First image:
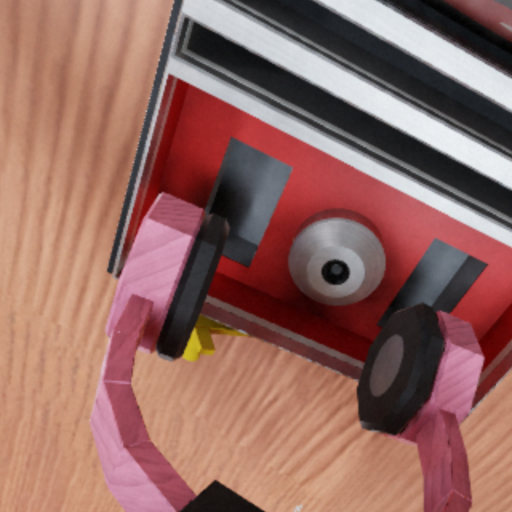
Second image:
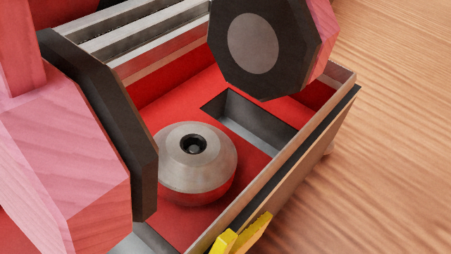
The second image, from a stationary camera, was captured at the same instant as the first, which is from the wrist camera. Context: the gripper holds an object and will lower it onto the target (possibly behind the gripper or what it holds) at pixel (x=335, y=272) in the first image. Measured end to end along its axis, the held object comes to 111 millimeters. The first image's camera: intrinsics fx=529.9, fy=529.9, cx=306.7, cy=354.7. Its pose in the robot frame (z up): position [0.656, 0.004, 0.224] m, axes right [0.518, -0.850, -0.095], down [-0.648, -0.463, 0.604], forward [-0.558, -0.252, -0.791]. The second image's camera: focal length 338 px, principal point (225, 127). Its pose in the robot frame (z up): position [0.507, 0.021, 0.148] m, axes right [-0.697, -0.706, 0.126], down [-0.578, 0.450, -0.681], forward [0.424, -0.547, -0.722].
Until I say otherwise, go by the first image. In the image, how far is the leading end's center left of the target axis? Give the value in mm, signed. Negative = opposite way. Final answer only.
11.2
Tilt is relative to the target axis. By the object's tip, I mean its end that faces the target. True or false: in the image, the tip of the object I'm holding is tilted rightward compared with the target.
False
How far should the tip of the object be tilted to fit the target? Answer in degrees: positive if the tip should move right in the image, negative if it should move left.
+5°
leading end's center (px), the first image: (301, 295)
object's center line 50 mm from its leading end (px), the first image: (296, 389)
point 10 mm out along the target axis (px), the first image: (334, 285)
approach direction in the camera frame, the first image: [0.10, -0.60, 0.79]
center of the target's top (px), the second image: (193, 143)
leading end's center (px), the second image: (185, 131)
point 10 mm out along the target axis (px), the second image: (194, 126)
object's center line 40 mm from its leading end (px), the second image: (196, 20)
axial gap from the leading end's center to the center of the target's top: 19.0 mm
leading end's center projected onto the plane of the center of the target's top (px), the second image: (183, 164)
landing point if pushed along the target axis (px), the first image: (306, 270)
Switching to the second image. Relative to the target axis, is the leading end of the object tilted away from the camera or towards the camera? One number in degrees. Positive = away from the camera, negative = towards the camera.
-4
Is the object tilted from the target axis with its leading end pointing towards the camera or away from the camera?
towards
